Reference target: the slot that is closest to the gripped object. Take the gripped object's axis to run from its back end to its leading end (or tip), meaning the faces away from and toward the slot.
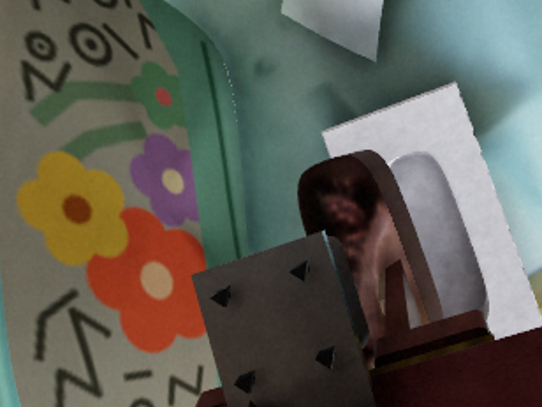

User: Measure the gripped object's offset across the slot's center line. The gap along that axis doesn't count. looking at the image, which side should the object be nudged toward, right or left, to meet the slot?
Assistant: right
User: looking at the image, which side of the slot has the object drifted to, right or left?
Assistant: left
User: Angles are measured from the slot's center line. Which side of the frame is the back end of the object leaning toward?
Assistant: Left
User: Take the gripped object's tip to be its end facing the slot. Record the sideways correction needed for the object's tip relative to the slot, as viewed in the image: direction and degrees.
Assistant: Left, 2°
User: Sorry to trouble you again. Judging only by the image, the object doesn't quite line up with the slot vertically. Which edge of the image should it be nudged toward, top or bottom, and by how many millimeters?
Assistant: Bottom, 1.9 mm
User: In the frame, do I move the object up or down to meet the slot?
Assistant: down
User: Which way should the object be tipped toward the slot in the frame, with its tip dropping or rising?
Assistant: dropping
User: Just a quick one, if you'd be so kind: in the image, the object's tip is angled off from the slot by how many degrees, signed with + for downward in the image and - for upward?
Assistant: -2°
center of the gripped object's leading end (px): (385, 253)
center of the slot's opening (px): (435, 242)
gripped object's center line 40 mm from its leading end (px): (366, 284)
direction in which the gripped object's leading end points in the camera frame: [0.15, -0.02, 0.99]
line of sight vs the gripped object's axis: 16°
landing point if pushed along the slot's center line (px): (394, 236)
